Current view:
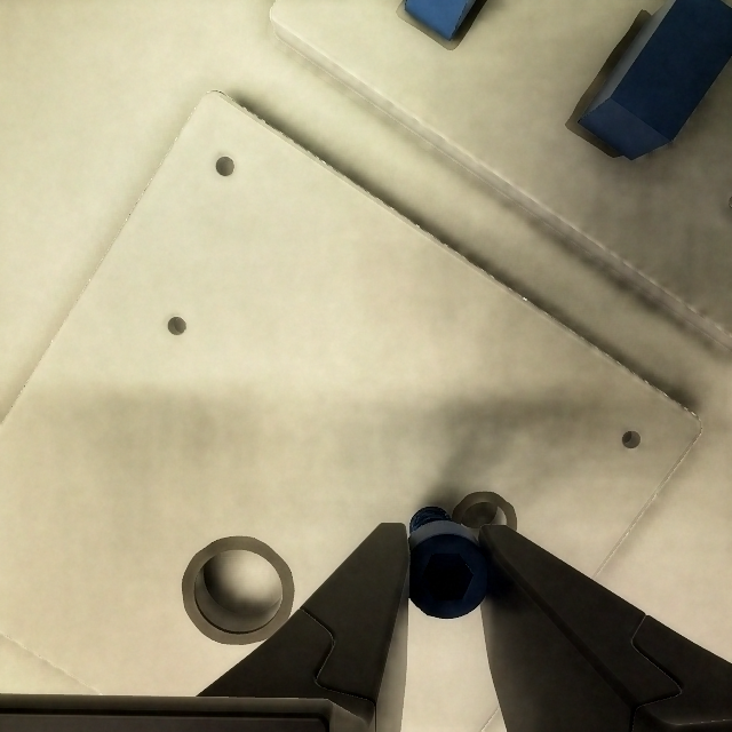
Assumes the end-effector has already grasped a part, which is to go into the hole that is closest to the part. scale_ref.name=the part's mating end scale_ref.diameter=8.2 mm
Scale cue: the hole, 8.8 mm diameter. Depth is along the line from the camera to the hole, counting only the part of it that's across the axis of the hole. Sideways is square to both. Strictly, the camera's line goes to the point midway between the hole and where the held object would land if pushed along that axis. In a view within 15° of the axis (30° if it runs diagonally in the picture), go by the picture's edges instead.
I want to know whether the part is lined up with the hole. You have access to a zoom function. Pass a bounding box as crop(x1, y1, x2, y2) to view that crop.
crop(300, 420, 570, 690)
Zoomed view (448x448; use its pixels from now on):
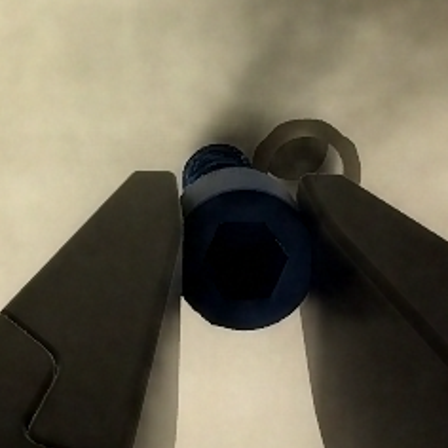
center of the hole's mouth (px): [306, 173]
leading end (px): [217, 178]
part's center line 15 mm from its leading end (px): [230, 216]
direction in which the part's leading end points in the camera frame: [0.01, -0.02, 1.00]
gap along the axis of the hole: 2.3 mm
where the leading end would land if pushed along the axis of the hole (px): [215, 171]
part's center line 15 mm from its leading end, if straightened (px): [232, 231]
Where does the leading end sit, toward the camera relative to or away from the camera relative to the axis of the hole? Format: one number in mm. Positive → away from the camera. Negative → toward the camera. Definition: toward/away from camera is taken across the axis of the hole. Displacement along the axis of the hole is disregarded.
-4.0
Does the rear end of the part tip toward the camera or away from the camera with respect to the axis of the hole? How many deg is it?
5° toward
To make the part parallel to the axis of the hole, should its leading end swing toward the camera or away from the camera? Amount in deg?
5° toward
